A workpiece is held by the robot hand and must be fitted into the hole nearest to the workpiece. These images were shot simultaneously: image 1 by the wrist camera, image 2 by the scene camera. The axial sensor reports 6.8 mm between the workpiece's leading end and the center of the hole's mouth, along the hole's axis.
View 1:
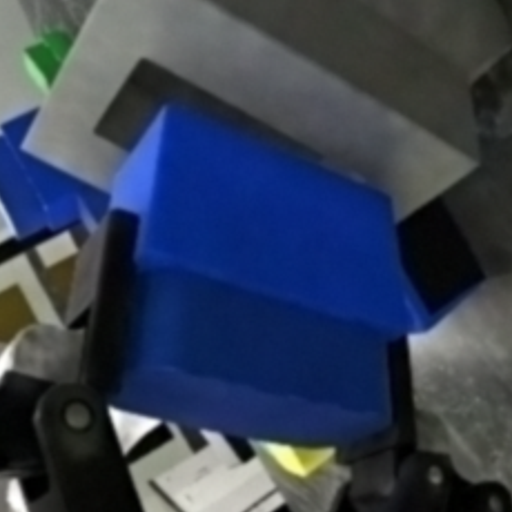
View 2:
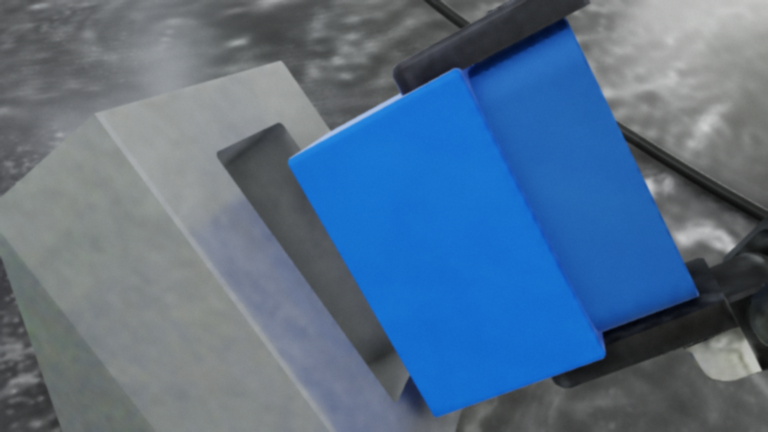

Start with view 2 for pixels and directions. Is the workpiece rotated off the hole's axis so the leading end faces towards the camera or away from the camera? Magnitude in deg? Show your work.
If it were straight, the workpiece would be seen about 64° from end-on
It's seen about 68° from end-on
Its back end leans 68 - 64 = 4° away from the camera, so its leading end points towards the camera
Answer: 4° towards

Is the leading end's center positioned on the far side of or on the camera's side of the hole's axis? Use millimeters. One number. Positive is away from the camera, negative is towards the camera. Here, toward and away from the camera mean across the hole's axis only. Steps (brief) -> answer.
View 2: leading end at (380, 267), hole at (334, 253)
View 1: leading end at (255, 188), hole at (227, 156)
Let g be the gap along the axis, d the offset away from view 2's camera, and s the offset downward in view 2
s ≈ 8.1 mm
In view 2 it looks 7.2 mm out along the axis: 0.87 g + 0.49 d - 0.01 s = 7.2
In view 1 it looks 6.2 mm out along the axis: 0.76 g - 0.56 d + 0.34 s = 6.2
Solving: g = 6.7 mm, d = 2.9 mm
Answer: +2.9

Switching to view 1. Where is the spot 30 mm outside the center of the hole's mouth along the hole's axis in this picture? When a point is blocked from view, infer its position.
(204, 255)

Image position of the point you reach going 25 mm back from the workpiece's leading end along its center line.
(253, 275)

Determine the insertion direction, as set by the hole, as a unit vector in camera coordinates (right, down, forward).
[0.17, -0.69, 0.70]

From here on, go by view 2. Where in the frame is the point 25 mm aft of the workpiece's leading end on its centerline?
(479, 222)

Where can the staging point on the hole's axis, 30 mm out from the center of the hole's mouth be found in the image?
(441, 187)

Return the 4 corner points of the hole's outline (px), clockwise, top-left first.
(214, 153), (280, 121), (429, 332), (395, 405)

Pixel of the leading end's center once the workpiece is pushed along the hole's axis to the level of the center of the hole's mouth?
(357, 280)

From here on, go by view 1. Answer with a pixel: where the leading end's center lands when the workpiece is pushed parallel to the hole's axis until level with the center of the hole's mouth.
(259, 168)
